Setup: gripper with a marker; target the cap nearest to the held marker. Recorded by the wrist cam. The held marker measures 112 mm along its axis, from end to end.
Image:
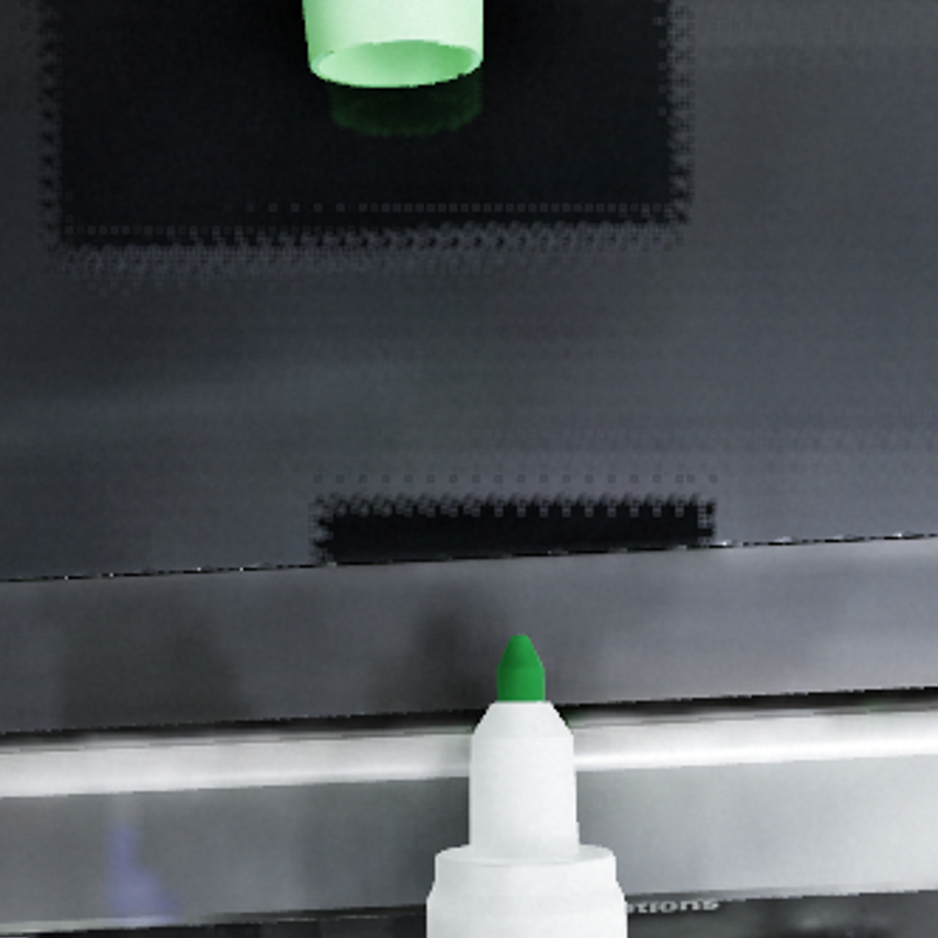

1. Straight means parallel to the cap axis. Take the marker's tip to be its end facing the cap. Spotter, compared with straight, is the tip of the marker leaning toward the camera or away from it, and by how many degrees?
Away from the camera, 10°

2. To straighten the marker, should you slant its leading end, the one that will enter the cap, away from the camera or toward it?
toward

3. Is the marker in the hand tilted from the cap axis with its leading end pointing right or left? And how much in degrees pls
right, 2°
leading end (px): (519, 635)
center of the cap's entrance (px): (396, 64)
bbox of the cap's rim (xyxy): [319, 41, 473, 85]
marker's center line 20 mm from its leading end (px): (524, 864)
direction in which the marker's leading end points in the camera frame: [-0.02, -0.98, 0.20]

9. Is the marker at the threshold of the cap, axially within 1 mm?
no
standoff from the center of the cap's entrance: 52.7 mm
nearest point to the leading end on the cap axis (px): (430, 643)
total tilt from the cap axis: 11°
